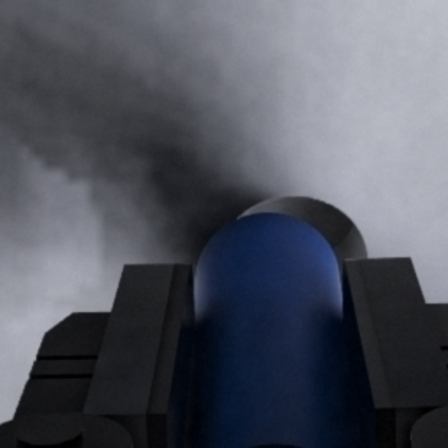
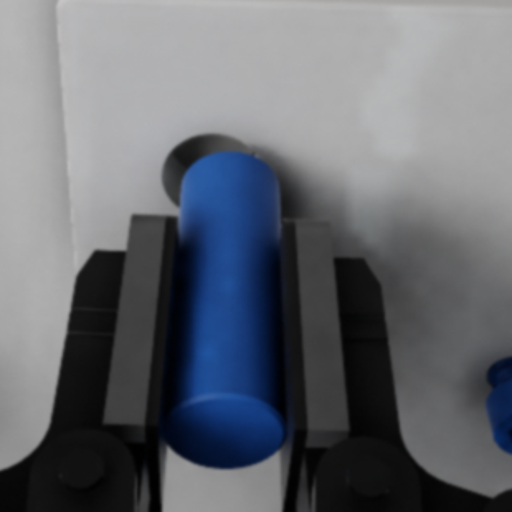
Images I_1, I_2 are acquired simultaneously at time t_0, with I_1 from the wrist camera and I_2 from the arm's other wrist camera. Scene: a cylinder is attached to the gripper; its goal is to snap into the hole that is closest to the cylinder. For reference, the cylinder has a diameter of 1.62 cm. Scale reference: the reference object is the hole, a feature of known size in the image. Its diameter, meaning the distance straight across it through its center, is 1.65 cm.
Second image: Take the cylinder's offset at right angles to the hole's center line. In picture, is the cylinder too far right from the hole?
Yes
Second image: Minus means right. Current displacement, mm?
-3.0 mm
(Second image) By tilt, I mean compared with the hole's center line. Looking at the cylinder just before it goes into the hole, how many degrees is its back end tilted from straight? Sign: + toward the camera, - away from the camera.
-7°
